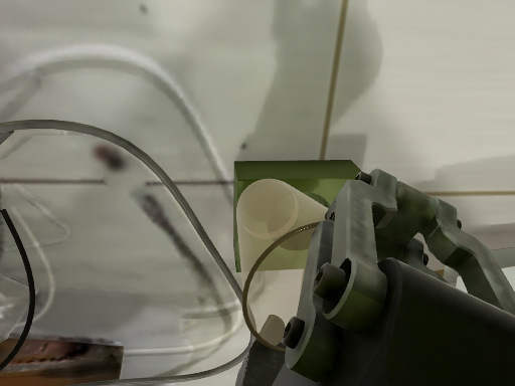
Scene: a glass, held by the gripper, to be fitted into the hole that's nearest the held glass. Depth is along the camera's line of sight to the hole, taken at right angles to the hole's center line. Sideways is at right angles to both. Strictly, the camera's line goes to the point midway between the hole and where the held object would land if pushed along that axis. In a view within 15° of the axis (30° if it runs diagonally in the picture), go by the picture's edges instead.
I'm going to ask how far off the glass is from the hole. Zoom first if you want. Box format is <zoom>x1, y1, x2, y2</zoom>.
<zoom>140, 80, 360, 300</zoom>
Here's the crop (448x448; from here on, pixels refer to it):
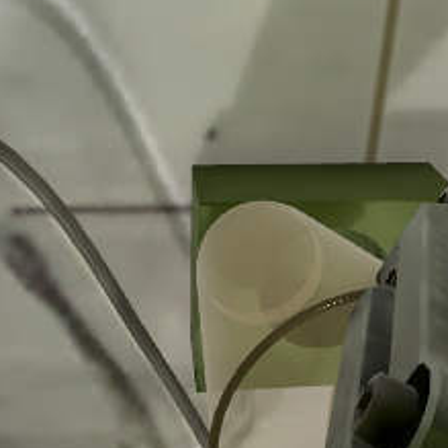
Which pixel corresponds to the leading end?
[257, 258]
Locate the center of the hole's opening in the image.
[327, 290]
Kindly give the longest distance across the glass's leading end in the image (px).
124
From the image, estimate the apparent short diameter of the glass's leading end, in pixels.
110
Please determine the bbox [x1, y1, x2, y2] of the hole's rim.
[259, 228, 394, 348]
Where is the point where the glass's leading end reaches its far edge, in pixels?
[278, 308]
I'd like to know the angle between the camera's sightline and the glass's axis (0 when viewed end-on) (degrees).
27
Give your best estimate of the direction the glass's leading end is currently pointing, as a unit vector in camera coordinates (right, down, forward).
[-0.22, -0.35, 0.91]
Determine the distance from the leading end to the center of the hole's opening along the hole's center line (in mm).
5.3
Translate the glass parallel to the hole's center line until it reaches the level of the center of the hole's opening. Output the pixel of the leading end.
[255, 251]
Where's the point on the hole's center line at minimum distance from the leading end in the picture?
[330, 298]
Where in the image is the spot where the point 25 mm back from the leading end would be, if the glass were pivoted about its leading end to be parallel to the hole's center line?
[270, 299]
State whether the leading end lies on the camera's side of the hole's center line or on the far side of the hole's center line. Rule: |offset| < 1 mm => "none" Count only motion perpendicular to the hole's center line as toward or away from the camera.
Camera's side
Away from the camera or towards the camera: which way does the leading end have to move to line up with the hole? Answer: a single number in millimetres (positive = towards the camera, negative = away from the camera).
-24.5
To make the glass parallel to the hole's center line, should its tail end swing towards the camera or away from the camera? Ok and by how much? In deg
3° away
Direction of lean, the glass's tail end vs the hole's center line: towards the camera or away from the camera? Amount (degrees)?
3° towards
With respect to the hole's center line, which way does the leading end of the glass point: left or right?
Left
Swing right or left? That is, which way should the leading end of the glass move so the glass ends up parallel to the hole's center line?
Right
